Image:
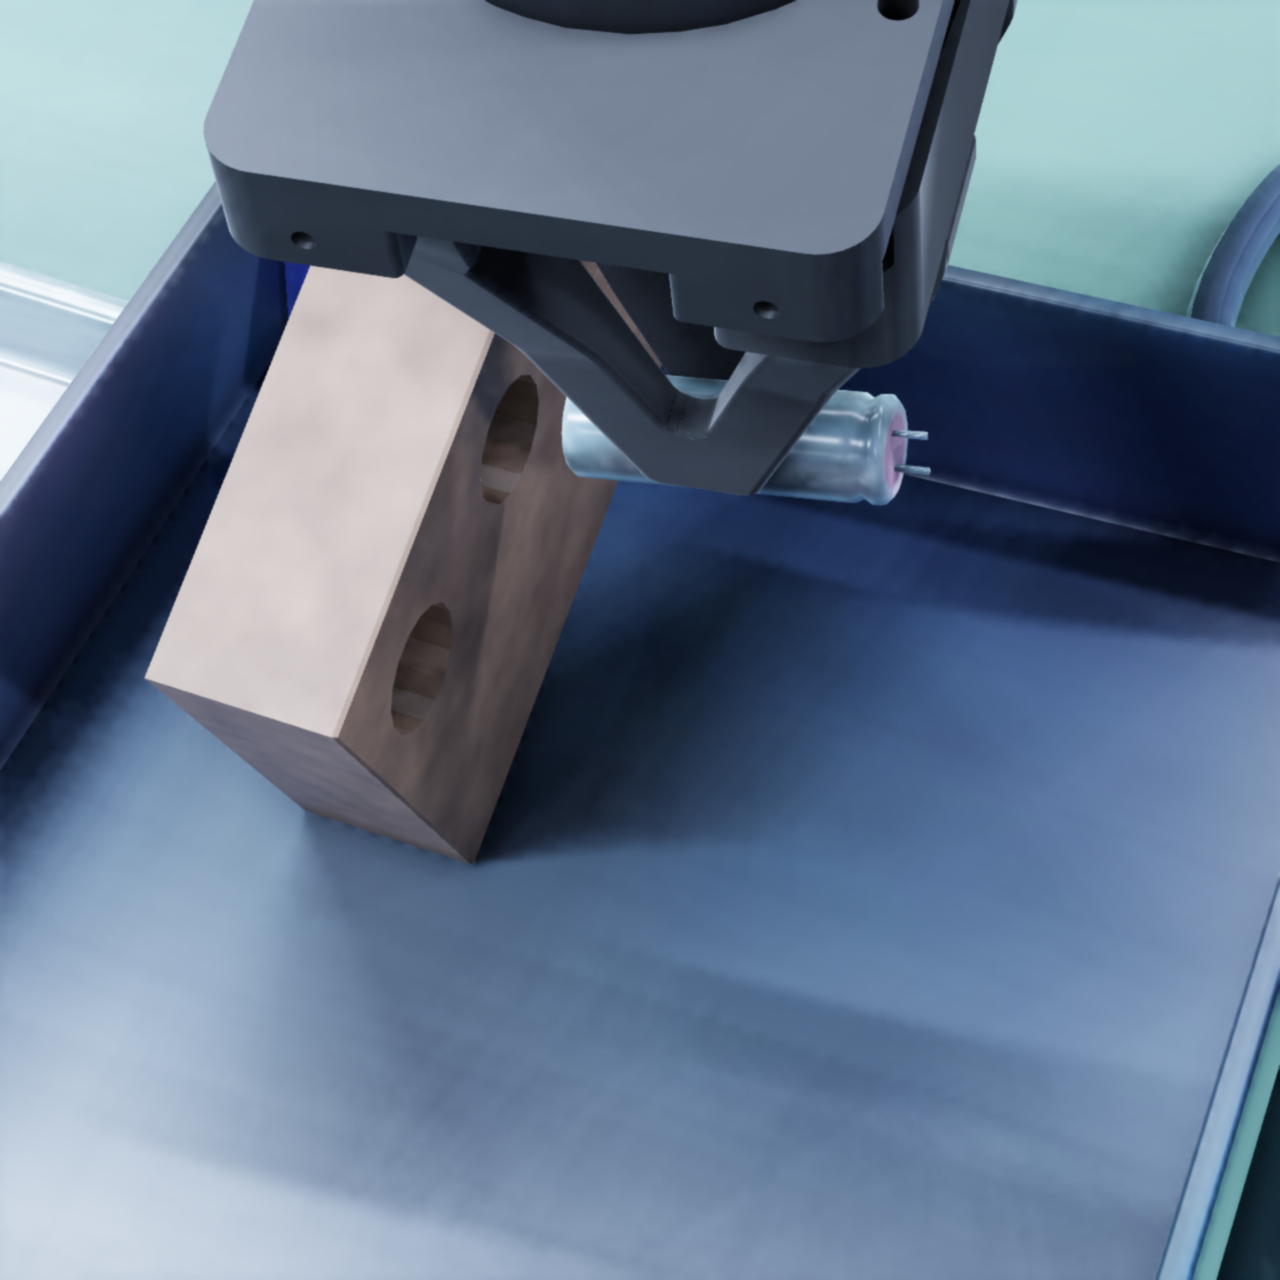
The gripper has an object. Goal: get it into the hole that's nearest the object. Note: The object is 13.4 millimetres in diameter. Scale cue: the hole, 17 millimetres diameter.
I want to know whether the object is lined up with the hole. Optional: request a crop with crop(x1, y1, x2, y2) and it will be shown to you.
crop(320, 190, 890, 760)
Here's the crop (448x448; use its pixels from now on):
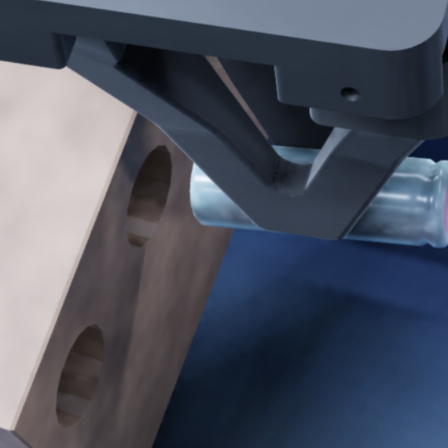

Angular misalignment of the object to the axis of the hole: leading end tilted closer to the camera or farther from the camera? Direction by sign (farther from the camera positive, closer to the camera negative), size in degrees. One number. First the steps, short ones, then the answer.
If it were straight, the object would be seen about 71° from end-on
It's seen about 71° from end-on
Its rear end leans 71 - 71 = 0°
Answer: 0

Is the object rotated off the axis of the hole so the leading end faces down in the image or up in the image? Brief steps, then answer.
Leading end at (203, 182)
30 mm back along its center line: (385, 198)
If it were straight, that would be at (379, 232)
The difference has a component of 33.8 px up in the image
At about 6.48 px/mm, that's 33.8 / 6.48 = 5.2 mm
Its rear end leans asin(5.2 / 30) = 10° that way, so its leading end points down in the image
Answer: down

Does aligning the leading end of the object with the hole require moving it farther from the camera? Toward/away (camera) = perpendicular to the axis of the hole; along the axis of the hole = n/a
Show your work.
Leading end at (203, 182), hole at (149, 196)
Gap along the axis ≈ 10.4 mm
Pushed straight in, it lands at (143, 165)
Its miss has a component of 14.3 px closer to the camera
Scale that way ≈ 2.14 px/mm
Offset = 14.3 / 2.14 = 6.7 mm
Answer: yes

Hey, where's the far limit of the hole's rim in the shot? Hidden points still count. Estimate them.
(166, 201)
